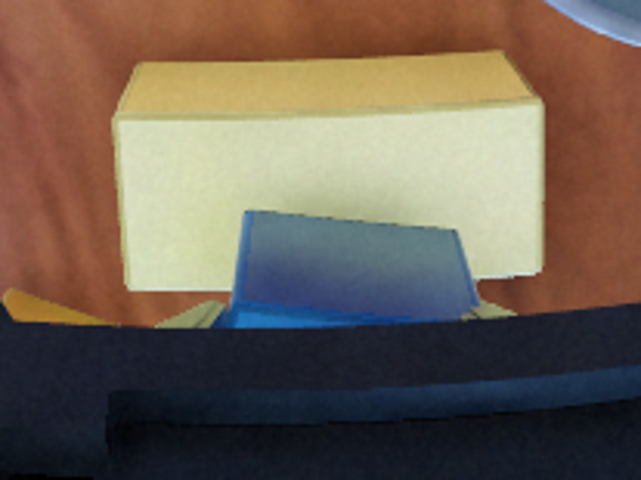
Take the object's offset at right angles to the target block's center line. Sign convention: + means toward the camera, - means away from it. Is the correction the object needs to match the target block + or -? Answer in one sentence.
The correction is +.

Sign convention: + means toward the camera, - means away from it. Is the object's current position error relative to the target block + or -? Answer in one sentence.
The error is -.

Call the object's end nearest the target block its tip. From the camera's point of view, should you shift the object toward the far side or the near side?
The near side

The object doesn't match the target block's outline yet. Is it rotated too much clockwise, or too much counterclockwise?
It's rotated too much clockwise.
